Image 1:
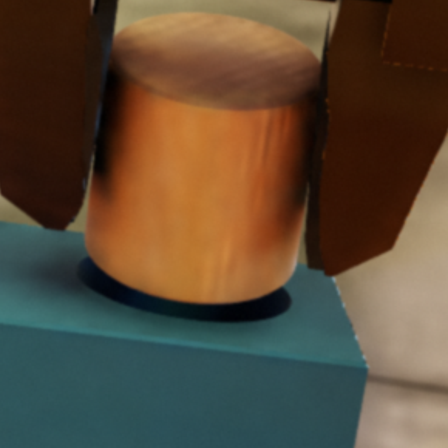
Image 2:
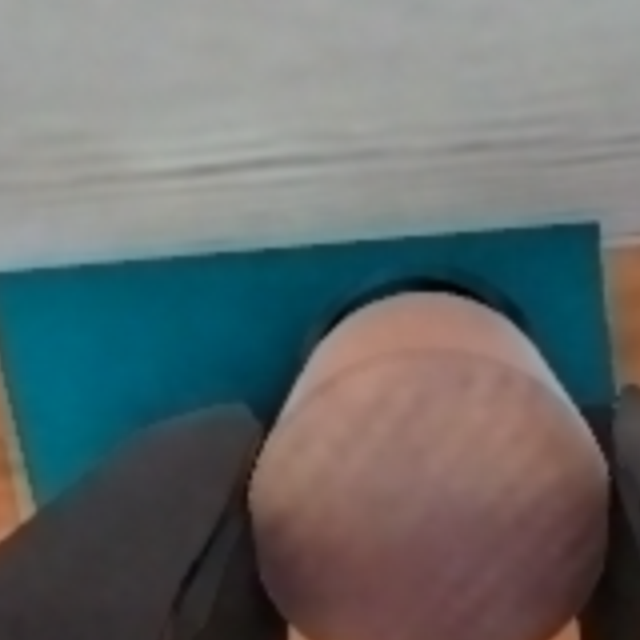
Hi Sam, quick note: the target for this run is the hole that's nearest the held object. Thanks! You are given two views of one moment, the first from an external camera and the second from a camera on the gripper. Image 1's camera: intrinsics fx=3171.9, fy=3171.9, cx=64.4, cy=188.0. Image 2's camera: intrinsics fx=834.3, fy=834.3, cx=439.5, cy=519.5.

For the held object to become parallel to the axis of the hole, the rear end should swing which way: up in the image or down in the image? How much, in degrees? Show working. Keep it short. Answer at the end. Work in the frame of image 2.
Leading end at [426, 425]
20 mm back along its center line: [429, 491]
If it were straight, that would be at [433, 444]
The difference has a component of 47.0 px down in the image
At about 11.42 px/mm, that's 47.0 / 11.42 = 4.1 mm
Its rear end leans asin(4.1 / 20) = 12° that way, so its leading end points up in the image
Answer: 12 degrees up
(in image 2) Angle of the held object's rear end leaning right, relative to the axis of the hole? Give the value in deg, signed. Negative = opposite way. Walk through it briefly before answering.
Leading end at [426, 425]
20 mm back along its center line: [429, 491]
If it were straight, that would be at [433, 444]
The difference has a component of 3.8 px left
At about 11.5 px/mm, that's 3.8 / 11.5 = 0.3 mm
Its rear end leans asin(0.3 / 20) = 1° that way, so its leading end points right
Answer: -1
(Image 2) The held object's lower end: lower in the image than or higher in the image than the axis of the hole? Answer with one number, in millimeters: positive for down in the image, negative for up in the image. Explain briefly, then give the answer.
Leading end at [426, 425], hole at [423, 396]
Gap along the axis ≈ 5.6 mm
Pushed straight in, it lands at [424, 421]
Its miss has a component of 25.2 px down in the image
Scale that way ≈ 8.68 px/mm
Offset = 25.2 / 8.68 = 2.9 mm
Answer: 2.9
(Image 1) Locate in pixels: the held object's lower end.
[189, 252]
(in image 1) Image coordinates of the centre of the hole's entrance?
[183, 284]
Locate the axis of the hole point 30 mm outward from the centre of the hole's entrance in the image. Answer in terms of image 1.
[217, 72]
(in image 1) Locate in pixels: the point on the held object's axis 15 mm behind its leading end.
[203, 153]
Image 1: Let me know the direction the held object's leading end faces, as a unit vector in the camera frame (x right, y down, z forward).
[-0.10, 0.88, 0.47]
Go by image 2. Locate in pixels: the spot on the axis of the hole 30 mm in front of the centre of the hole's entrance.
[433, 414]
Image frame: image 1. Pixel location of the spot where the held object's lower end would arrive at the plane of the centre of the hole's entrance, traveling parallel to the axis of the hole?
[183, 291]
